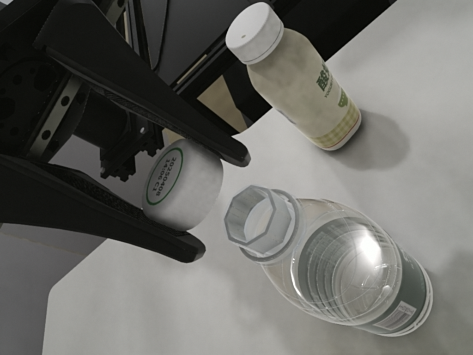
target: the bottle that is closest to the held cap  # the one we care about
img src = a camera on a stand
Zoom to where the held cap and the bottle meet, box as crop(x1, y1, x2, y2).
crop(130, 130, 290, 290)
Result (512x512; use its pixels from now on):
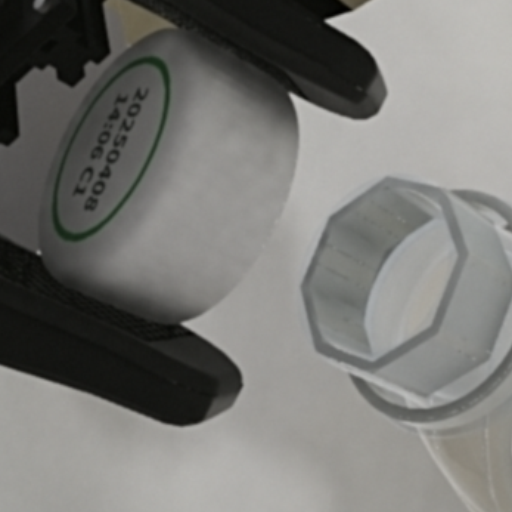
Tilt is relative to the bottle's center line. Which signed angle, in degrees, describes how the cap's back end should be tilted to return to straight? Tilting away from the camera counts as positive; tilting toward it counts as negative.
-9°
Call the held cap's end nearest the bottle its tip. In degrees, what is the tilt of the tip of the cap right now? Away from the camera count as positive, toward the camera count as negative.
-9°
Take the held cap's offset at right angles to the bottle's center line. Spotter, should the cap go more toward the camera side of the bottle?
Yes
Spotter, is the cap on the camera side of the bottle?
No
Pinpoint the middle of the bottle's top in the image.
(375, 268)
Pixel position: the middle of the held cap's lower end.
(211, 197)
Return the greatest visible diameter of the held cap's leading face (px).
271 px
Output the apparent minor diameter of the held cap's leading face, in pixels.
131 px
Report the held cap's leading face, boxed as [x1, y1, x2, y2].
[132, 77, 301, 326]
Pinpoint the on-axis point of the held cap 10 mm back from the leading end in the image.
(141, 162)
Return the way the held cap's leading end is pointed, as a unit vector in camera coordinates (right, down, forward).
[0.72, 0.41, 0.55]
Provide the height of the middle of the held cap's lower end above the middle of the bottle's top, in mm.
19.4 mm
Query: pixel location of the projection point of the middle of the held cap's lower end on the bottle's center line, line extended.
(268, 210)
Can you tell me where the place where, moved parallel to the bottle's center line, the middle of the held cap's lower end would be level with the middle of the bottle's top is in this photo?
(318, 254)
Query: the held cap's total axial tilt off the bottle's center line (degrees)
9°
